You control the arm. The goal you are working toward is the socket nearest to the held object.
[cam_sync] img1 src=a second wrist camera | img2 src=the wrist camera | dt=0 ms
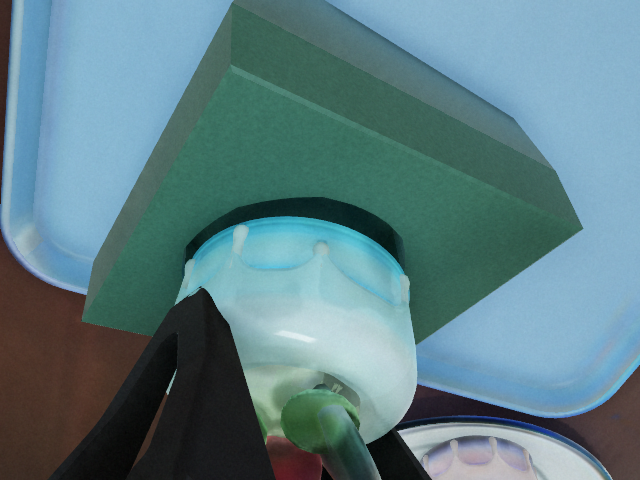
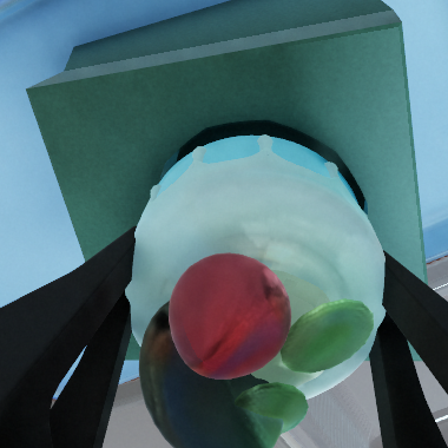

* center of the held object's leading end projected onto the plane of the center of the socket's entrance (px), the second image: [256, 222]
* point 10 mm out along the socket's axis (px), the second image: [251, 238]
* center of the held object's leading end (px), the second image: [252, 237]
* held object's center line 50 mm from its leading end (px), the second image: [255, 358]
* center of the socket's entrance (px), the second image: [256, 221]
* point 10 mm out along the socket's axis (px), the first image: [296, 300]
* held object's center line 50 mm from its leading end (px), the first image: [278, 460]
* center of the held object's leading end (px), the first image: [297, 296]
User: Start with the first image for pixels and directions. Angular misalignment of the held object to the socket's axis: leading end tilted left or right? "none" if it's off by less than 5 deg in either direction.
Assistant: right
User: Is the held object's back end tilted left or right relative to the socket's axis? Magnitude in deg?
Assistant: left, 8.4 deg
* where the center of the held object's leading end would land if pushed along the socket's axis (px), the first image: [296, 272]
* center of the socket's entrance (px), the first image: [295, 273]
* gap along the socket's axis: 8.8 mm
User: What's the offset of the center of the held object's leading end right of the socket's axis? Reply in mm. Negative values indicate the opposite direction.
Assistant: +0.3
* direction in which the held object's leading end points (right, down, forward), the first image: [0.06, -0.71, 0.70]
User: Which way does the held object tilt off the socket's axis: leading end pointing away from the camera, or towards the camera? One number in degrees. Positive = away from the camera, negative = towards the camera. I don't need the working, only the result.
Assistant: +5.7
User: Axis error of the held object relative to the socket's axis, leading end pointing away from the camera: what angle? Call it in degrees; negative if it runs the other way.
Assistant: +5.7
